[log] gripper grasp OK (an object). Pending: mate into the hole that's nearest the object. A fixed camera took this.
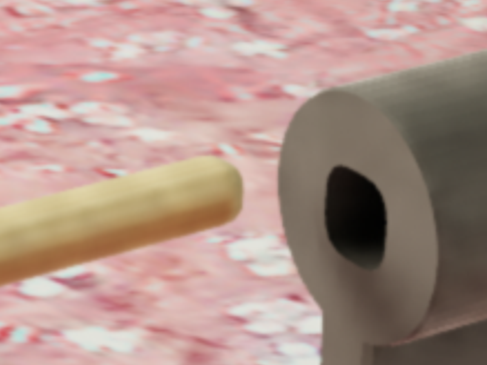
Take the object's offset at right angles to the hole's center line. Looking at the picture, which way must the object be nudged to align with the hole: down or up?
Down

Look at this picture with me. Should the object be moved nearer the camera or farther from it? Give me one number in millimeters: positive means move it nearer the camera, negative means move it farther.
+7.6 mm

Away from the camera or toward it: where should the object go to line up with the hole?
Toward it
